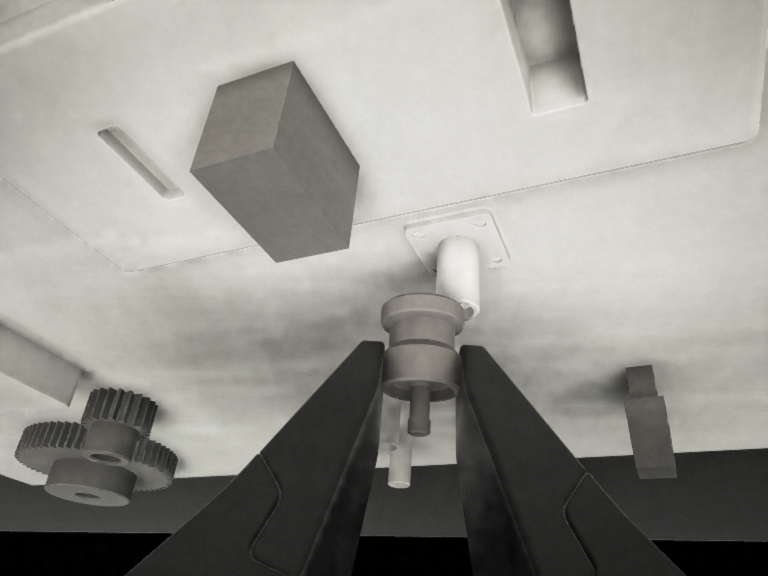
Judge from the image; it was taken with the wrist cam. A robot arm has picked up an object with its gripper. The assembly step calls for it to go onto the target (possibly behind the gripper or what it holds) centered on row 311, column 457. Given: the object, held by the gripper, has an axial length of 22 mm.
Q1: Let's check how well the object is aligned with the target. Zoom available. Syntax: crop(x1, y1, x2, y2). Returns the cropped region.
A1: crop(270, 180, 520, 430)
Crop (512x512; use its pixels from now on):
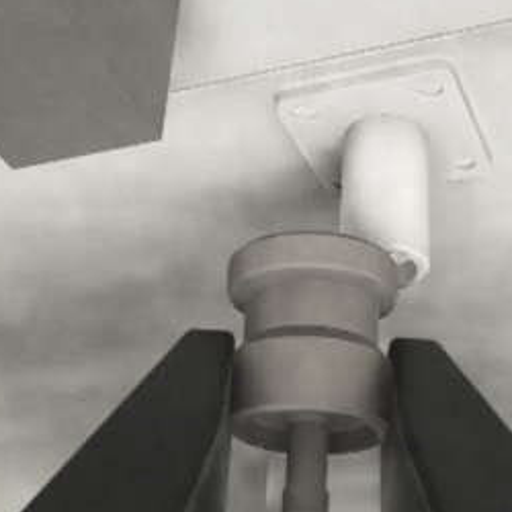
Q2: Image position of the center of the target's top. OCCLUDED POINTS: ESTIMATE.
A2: (383, 269)
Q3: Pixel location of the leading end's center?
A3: (313, 265)
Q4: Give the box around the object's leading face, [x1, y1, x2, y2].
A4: [228, 228, 398, 298]
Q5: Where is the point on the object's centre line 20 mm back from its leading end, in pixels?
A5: (305, 494)
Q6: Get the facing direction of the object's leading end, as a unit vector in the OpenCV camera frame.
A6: [0.06, -0.90, 0.44]
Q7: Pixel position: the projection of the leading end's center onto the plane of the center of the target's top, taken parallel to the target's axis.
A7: (314, 229)
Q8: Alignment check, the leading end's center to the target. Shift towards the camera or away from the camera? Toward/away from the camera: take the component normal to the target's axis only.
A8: away
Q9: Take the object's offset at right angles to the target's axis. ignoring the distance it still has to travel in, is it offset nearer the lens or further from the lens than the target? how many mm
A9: nearer the lens, 6.5 mm
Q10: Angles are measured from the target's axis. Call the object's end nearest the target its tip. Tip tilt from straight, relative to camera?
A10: 7° toward the camera.
